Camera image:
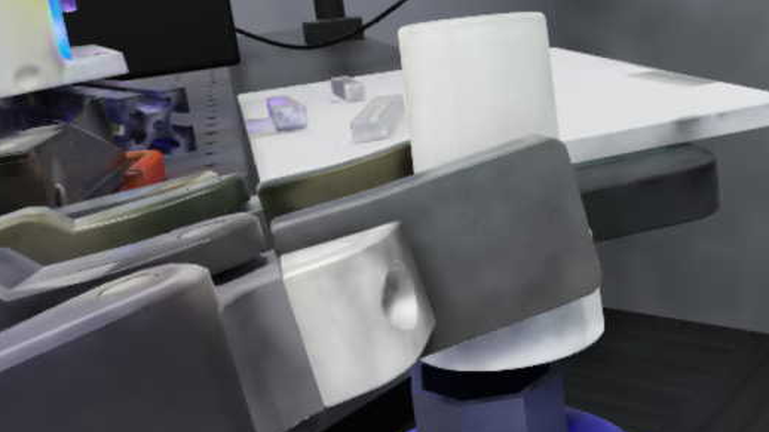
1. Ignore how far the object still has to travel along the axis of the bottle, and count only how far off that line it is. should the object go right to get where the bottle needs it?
no
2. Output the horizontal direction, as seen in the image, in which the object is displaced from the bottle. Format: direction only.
right
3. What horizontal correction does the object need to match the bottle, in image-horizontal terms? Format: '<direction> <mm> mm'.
left 4.0 mm
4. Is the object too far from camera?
Yes
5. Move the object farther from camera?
No
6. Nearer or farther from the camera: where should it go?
nearer
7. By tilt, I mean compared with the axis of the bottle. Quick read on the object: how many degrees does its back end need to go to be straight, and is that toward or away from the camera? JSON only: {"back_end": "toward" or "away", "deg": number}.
{"back_end": "toward", "deg": 6}
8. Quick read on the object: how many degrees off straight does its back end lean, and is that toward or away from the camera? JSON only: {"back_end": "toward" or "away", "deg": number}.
{"back_end": "away", "deg": 6}
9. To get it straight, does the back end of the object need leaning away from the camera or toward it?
Toward the camera
